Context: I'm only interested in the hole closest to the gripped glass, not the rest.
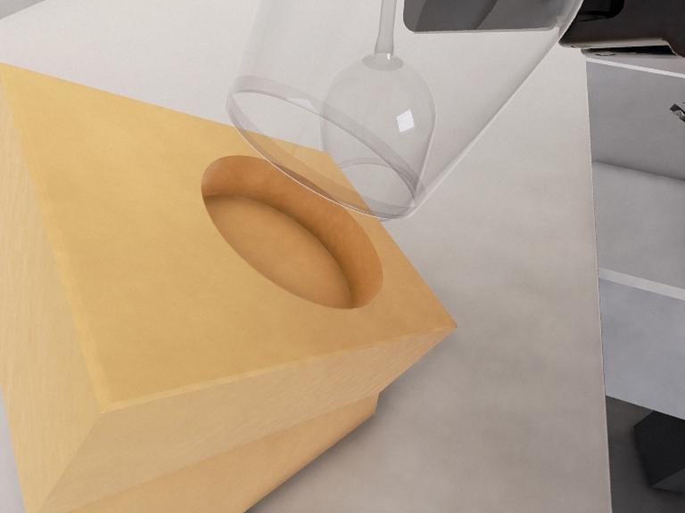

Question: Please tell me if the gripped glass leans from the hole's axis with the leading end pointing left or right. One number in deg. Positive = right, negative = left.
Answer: 5
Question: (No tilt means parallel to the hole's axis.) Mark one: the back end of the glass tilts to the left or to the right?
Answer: left
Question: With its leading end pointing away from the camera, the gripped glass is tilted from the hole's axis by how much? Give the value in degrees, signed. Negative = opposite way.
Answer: -1
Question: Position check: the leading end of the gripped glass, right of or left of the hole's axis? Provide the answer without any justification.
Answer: Left
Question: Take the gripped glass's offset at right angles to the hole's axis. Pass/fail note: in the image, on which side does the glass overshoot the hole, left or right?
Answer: Left
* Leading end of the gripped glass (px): (326, 152)
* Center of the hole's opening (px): (300, 225)
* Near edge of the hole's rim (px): (265, 277)
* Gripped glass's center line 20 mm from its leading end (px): (370, 77)
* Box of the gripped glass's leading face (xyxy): [224, 92, 414, 221]
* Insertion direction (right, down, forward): [-0.58, 0.66, 0.48]
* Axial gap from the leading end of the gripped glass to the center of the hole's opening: 20.2 mm
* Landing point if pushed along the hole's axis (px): (284, 211)
